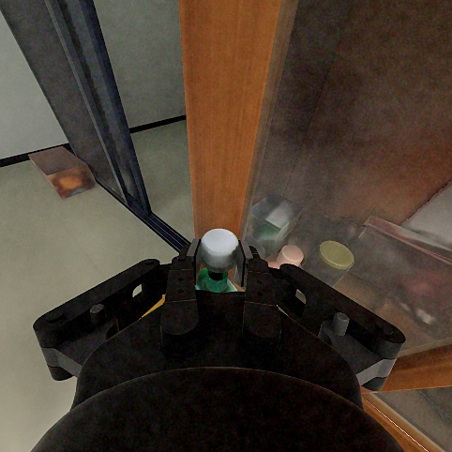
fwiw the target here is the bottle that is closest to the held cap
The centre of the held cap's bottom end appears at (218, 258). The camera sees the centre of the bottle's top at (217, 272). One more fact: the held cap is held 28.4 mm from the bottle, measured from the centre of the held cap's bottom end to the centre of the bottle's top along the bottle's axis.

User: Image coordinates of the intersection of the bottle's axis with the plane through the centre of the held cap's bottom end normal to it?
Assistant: (218, 256)
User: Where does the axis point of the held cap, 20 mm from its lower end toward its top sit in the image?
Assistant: (219, 243)
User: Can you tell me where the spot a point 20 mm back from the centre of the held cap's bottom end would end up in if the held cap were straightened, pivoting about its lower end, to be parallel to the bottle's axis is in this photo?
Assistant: (220, 243)
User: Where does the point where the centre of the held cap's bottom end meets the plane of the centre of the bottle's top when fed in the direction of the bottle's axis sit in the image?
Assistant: (217, 274)
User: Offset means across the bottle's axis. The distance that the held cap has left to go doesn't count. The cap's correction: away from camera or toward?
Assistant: Away from the camera.
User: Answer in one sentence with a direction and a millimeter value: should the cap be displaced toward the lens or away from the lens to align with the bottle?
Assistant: It should be displaced 2.3 mm away from the lens.
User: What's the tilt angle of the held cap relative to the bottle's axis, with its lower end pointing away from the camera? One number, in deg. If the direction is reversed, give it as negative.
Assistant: -2
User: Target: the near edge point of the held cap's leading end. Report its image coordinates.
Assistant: (217, 272)
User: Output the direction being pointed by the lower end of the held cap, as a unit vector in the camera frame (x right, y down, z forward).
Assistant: [-0.03, 0.69, 0.72]
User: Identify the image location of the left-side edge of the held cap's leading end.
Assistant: (201, 256)
